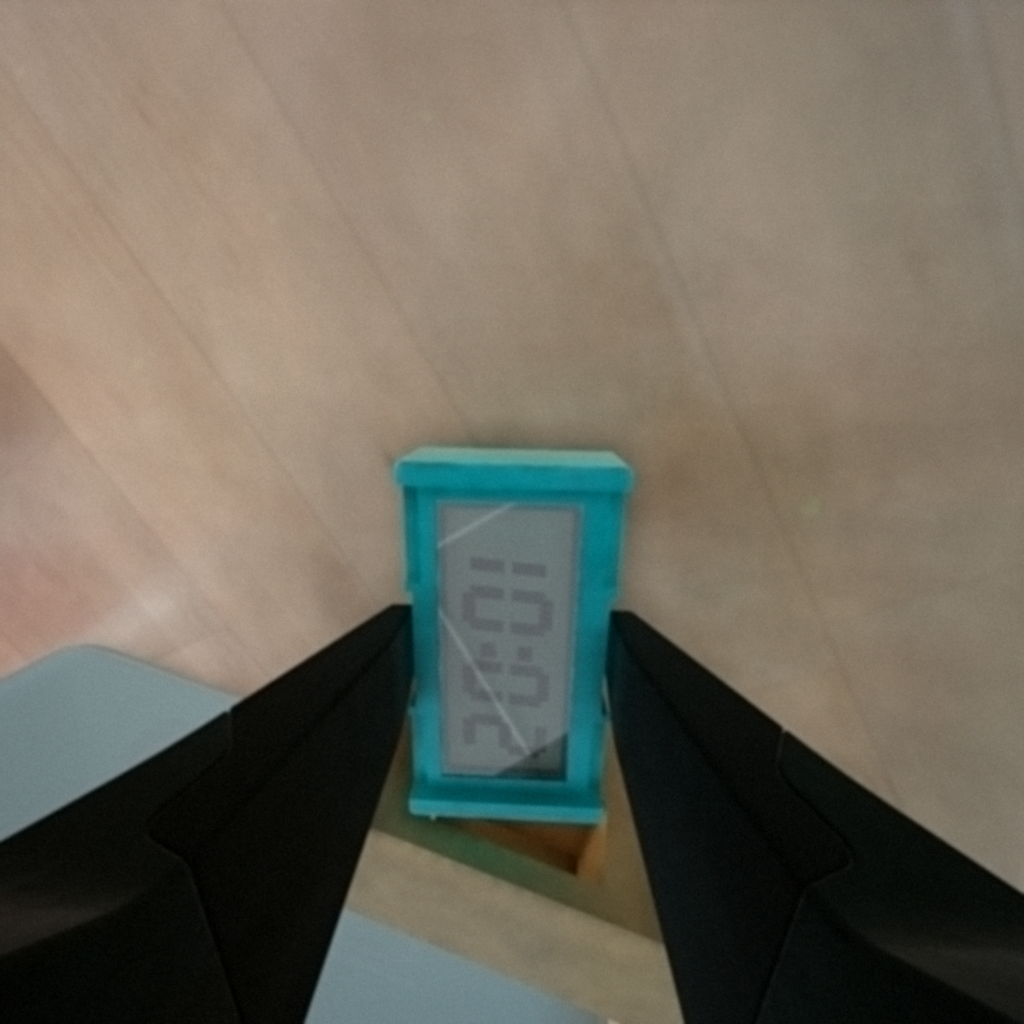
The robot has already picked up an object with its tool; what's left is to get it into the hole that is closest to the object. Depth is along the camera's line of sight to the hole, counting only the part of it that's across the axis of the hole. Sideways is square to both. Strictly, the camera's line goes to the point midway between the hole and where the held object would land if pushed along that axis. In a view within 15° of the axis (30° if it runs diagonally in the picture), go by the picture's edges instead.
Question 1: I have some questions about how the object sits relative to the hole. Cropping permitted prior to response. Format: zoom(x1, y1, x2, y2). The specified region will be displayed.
zoom(200, 390, 800, 990)
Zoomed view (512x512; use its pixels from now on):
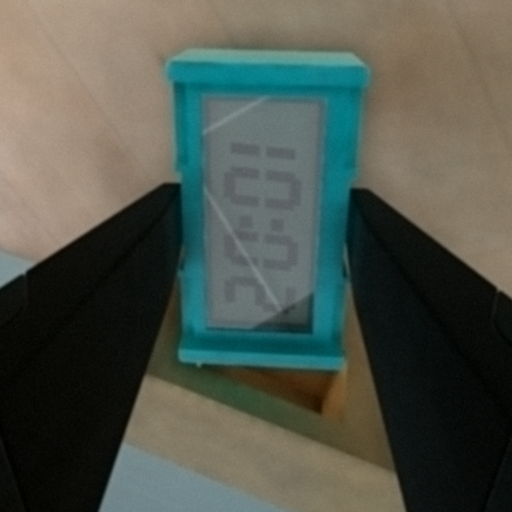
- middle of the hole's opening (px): x=276, y=358
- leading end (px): x=262, y=334
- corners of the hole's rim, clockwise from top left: x=219, y=303, x=347, y=351, x=345, y=424, x=195, y=365
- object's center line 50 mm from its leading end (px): x=267, y=120
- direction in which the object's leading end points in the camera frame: [-0.02, 0.96, 0.27]
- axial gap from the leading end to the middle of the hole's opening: 9.2 mm
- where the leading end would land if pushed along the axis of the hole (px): x=252, y=360
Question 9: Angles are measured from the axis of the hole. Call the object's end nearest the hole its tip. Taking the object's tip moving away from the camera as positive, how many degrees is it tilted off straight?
-5°
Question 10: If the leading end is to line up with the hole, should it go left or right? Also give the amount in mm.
right, 4.8 mm
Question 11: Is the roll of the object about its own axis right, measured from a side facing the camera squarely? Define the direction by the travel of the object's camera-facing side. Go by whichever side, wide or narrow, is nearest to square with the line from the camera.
no
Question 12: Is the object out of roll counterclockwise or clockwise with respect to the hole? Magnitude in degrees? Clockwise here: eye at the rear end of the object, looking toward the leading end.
counterclockwise, 9°
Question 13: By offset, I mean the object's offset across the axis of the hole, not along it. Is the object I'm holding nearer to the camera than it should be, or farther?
It's nearer than it should be.
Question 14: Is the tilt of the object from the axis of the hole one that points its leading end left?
no
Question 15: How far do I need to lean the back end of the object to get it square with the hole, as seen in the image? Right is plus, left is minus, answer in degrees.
15°
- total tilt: 16°
